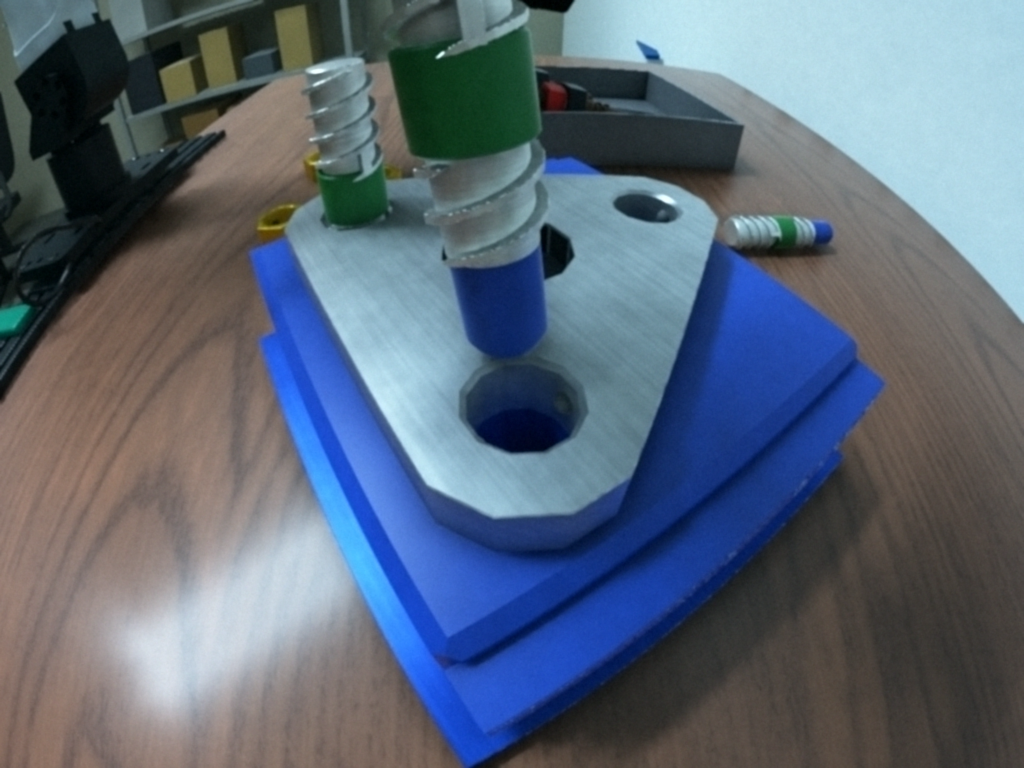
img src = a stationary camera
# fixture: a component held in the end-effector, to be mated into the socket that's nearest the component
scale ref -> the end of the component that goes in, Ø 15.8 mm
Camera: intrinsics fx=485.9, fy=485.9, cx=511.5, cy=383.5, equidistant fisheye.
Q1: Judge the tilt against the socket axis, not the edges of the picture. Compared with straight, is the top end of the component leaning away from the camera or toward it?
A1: Away
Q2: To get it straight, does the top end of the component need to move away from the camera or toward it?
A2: Toward
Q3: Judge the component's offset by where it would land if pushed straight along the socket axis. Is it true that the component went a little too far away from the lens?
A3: Yes
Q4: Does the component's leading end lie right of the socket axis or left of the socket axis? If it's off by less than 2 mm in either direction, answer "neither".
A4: Left
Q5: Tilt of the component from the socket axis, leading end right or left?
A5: Right
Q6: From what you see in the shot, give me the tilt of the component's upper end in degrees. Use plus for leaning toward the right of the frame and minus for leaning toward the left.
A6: -7.7°
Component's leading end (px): (508, 337)
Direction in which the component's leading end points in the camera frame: [0.12, 0.71, 0.69]
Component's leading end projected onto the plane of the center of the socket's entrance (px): (508, 353)
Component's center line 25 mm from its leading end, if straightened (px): (508, 222)
